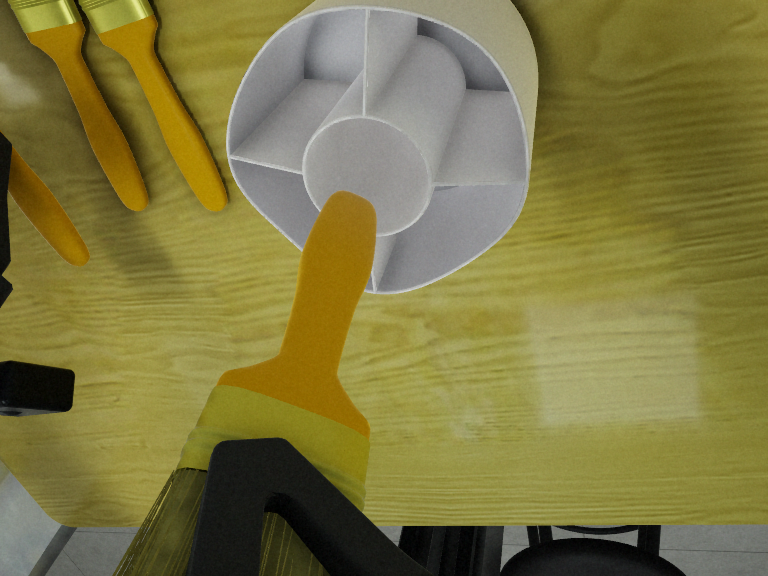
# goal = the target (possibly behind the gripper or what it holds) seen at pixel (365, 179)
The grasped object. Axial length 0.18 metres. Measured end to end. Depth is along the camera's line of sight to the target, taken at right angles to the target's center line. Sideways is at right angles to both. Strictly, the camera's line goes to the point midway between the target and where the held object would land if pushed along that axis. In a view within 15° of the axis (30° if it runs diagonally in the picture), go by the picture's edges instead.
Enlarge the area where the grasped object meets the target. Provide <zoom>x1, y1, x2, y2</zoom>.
<zoom>190, 90, 450, 350</zoom>
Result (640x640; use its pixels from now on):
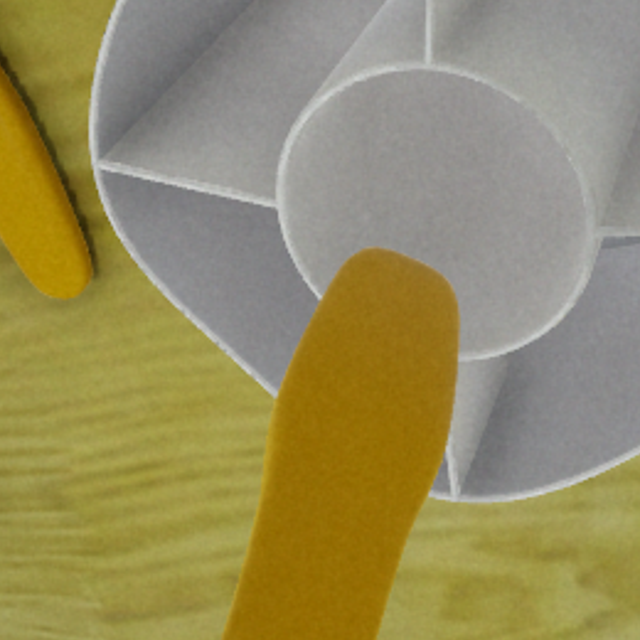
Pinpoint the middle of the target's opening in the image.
(433, 220)
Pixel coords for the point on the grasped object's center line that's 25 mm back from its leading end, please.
(383, 346)
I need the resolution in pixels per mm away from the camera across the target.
5.6
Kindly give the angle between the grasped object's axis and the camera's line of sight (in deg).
26
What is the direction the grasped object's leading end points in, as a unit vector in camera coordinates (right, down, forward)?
[0.08, -0.53, 0.84]
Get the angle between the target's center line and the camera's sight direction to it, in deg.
30
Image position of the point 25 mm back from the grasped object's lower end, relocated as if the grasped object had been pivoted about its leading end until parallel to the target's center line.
(359, 355)
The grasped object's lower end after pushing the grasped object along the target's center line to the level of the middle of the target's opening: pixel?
(431, 220)
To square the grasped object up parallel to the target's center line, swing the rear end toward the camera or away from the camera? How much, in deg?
7° away
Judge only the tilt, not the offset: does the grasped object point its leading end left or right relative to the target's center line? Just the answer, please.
Left
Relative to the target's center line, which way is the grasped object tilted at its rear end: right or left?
Right
